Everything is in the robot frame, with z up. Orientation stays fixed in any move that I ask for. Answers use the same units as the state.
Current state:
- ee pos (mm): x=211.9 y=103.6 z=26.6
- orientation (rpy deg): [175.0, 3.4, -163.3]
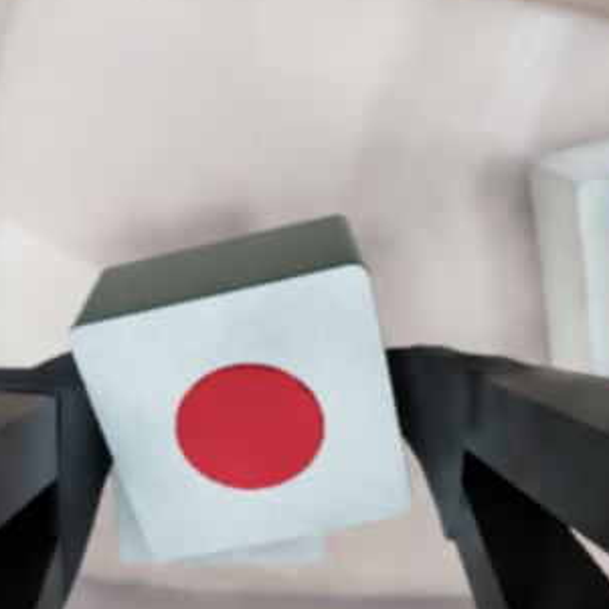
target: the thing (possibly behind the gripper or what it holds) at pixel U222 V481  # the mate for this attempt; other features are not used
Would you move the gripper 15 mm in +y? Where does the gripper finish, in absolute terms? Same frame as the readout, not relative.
x=211.9 y=118.6 z=26.6
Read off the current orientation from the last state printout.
[175.0, 3.4, -163.3]
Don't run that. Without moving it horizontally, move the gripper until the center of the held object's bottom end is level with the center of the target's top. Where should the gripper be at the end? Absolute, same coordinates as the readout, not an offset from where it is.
x=211.9 y=103.6 z=23.8
